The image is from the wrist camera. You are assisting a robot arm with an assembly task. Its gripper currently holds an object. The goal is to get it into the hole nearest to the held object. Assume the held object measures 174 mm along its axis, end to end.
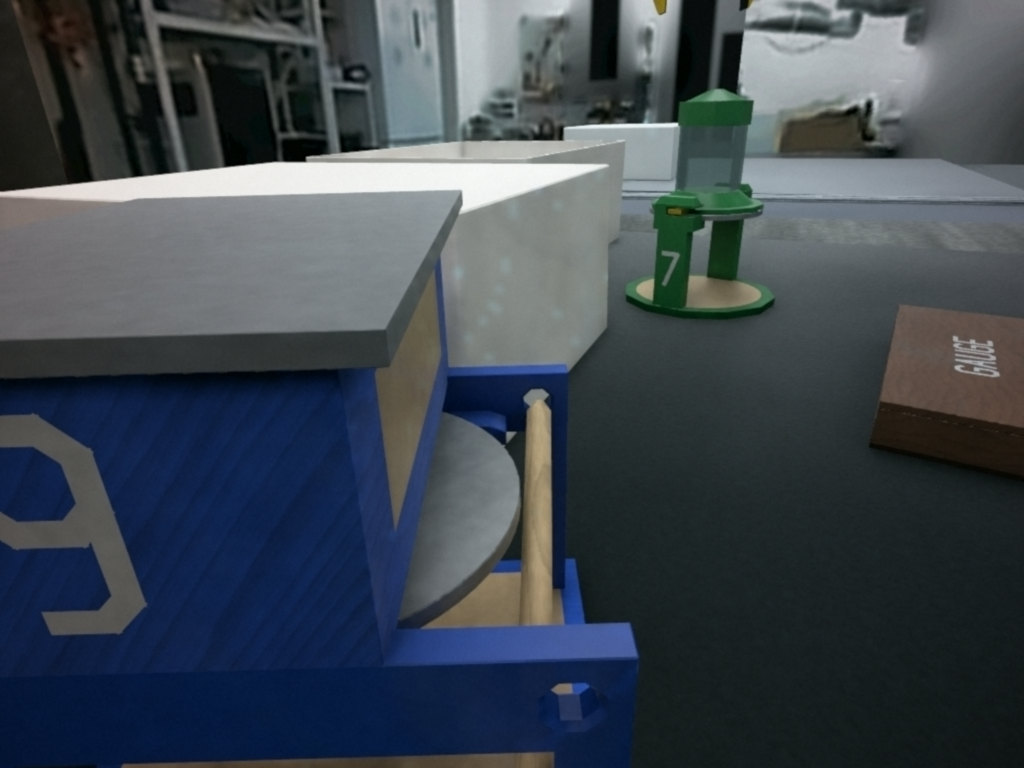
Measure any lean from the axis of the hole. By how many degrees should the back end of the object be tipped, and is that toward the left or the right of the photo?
5°, toward the right.
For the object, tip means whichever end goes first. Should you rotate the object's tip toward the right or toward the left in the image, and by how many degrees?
Toward the left, 5°
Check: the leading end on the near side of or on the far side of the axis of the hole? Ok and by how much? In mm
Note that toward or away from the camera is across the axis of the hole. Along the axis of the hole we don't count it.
1.2 mm to the near side
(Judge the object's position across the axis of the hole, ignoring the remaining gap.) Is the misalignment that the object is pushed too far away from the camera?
No
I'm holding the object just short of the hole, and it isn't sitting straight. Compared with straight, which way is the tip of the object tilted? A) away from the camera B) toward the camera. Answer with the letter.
B
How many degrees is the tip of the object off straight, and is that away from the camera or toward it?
14°, toward the camera
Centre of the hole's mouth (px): [537, 402]
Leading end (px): [539, 402]
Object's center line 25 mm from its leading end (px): [538, 454]
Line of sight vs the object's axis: 41 degrees
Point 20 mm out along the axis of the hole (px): [540, 430]
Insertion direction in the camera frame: [-0.01, -0.42, 0.91]
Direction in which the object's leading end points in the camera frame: [0.04, -0.63, 0.78]
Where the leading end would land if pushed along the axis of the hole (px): [538, 399]
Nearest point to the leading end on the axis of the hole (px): [537, 406]
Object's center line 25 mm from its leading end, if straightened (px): [543, 438]
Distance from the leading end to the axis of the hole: 1.3 mm
